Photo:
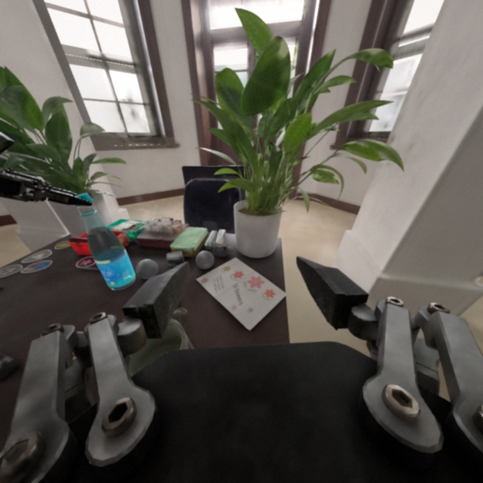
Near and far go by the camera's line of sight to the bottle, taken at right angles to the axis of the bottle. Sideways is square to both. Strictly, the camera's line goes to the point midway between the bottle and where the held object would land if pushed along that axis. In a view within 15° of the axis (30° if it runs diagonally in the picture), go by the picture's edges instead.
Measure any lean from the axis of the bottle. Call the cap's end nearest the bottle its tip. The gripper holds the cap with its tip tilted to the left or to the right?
The tip is tilted to the right.
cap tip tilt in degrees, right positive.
11
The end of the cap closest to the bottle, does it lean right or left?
It leans right.
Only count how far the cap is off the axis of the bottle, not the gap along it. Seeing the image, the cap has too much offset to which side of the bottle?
The right
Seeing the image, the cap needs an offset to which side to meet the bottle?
The left
